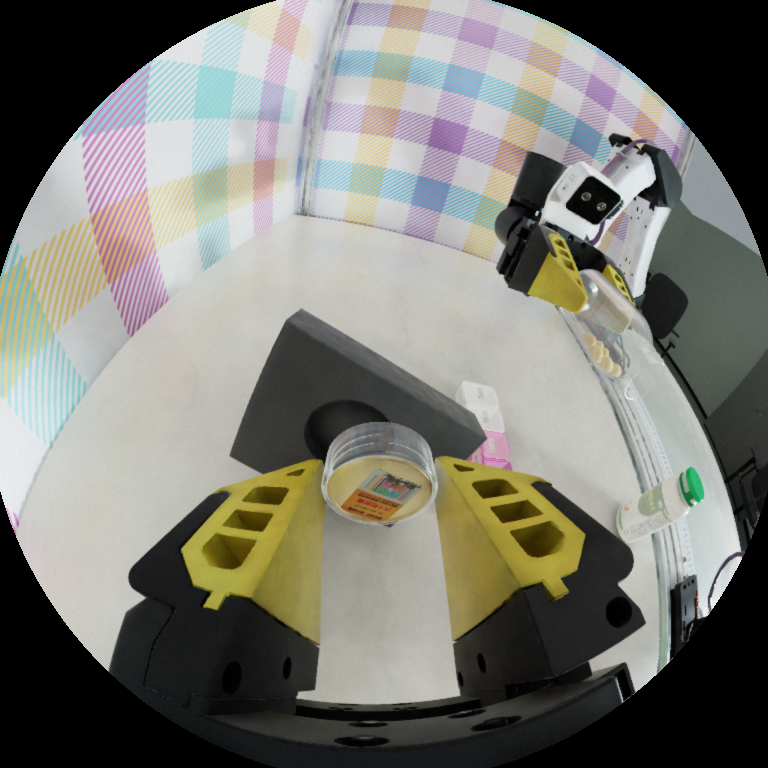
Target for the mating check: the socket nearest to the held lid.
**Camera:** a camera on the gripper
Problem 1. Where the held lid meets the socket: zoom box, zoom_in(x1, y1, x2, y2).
zoom_in(220, 290, 490, 560)
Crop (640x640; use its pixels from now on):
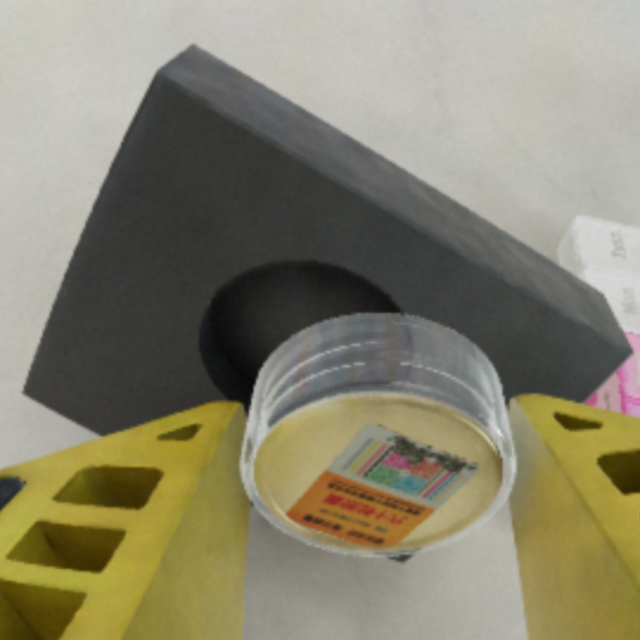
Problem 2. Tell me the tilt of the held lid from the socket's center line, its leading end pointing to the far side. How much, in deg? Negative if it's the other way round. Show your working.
If it were straight, the held lid would be seen about 43° from end-on
It's seen about 45° from end-on
Its rear end leans 45 - 43 = 2° to the far side, so its leading end points to the near side
Answer: -2
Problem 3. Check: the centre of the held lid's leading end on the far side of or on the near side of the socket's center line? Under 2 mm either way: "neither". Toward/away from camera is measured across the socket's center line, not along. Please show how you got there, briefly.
Leading end at (378, 411), socket at (305, 354)
Gap along the axis ≈ 18.7 mm
Pushed straight in, it lands at (377, 340)
Its miss has a component of 19.5 px to the near side
Scale that way ≈ 4.37 px/mm
Offset = 19.5 / 4.37 = 4.5 mm
Answer: Near side
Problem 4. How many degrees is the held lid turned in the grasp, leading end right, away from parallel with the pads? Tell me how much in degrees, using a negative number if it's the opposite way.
1
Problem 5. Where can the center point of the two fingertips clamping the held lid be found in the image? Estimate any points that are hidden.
(376, 423)
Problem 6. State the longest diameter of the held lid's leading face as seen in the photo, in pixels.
248
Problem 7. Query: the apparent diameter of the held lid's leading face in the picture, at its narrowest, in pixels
176
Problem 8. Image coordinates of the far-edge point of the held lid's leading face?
(368, 488)
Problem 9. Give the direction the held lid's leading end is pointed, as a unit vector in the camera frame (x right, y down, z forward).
[-0.02, -0.47, 0.88]
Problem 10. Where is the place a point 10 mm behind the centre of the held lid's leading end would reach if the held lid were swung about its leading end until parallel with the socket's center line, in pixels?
(378, 458)
